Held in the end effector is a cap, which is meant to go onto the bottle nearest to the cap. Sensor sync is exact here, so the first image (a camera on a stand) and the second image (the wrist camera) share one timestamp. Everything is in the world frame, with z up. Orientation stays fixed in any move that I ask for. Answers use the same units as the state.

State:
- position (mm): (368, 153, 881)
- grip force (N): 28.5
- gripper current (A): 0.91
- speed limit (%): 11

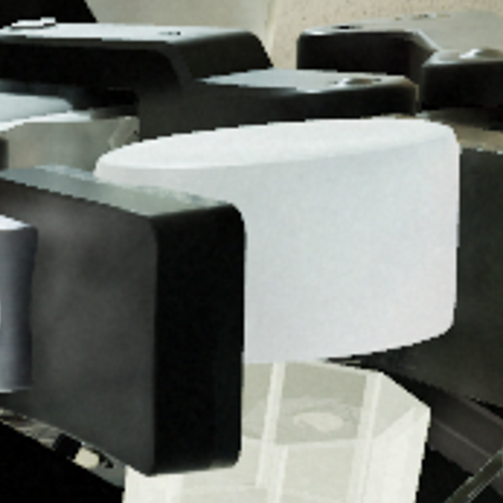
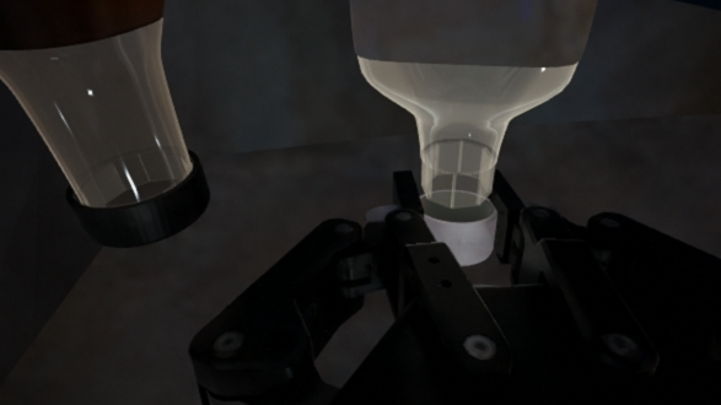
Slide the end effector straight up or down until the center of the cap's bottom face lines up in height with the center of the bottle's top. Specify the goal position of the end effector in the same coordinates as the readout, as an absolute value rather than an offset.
(368, 153, 875)
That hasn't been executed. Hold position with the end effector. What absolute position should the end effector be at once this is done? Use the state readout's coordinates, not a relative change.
(368, 153, 881)
